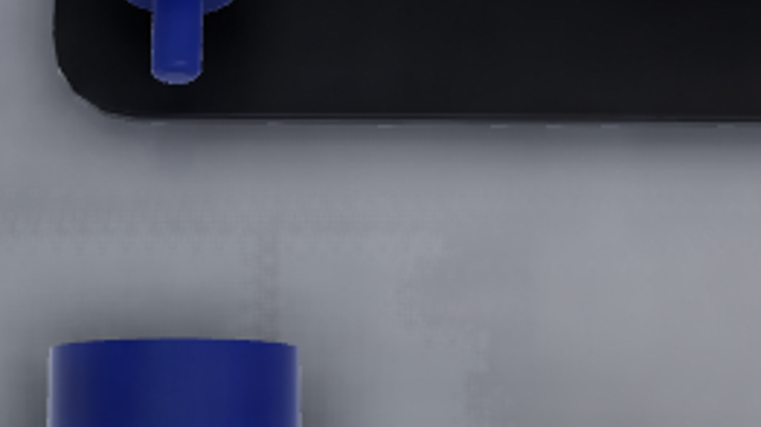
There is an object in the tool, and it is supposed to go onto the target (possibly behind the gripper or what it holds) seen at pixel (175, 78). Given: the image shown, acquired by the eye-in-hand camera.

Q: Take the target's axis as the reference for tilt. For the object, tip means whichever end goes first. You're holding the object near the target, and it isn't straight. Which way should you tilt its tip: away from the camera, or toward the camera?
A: away

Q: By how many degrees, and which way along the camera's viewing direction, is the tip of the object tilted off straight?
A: 2° toward the camera

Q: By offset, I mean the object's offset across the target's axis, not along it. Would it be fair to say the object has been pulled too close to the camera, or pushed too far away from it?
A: pulled

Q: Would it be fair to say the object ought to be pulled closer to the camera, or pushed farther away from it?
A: pushed
